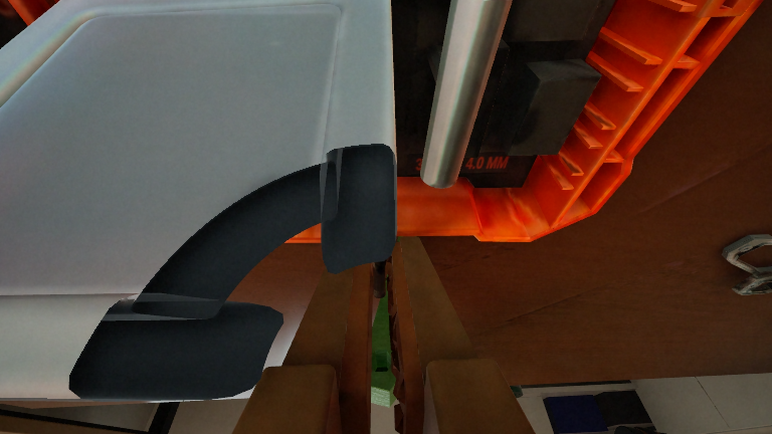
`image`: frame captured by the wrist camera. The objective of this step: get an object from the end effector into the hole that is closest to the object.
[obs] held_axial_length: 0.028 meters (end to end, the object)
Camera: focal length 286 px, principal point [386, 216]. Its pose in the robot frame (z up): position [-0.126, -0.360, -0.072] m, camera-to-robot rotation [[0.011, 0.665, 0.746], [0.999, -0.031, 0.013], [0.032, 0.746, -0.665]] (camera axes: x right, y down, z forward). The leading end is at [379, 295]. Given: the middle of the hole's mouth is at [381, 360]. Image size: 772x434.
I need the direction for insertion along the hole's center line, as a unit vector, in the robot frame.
[1.00, 0.00, 0.00]
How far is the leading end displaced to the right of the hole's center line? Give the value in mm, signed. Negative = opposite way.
0.7
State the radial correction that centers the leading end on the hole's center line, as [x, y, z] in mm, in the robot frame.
[0.0, -0.3, 8.5]
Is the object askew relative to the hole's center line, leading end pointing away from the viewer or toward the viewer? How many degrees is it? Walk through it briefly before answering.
If it were straight, the object would be seen about 26° from end-on
It's seen about 51° from end-on
Its tail end leans 51 - 26 = 25° away from the viewer, so its leading end points toward the viewer
Final answer: toward, 25 degrees
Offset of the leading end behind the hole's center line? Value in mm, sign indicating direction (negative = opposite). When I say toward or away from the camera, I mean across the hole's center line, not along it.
8.5
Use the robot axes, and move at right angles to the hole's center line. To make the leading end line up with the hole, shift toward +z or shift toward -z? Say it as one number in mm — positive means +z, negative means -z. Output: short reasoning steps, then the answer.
Move to the right ≈ -0.7 mm, along [0.00, 1.00, -0.05]
Move away from the viewer ≈ -8.5 mm, along [0.00, -0.05, -1.00]
z: -0.7 × -0.05 + -8.5 × -1.0 = 8.5 mm
Final answer: 8.5
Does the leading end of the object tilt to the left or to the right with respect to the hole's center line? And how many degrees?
left, 2 degrees
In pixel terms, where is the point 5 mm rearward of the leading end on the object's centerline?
[379, 276]
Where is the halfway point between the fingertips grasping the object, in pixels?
[379, 265]
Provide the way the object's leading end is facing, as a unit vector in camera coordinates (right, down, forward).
[0.01, 0.92, 0.40]
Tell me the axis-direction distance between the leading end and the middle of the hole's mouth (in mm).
19.2 mm
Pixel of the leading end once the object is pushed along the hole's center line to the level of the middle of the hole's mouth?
[381, 327]
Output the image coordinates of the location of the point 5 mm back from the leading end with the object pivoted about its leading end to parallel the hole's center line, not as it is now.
[378, 284]
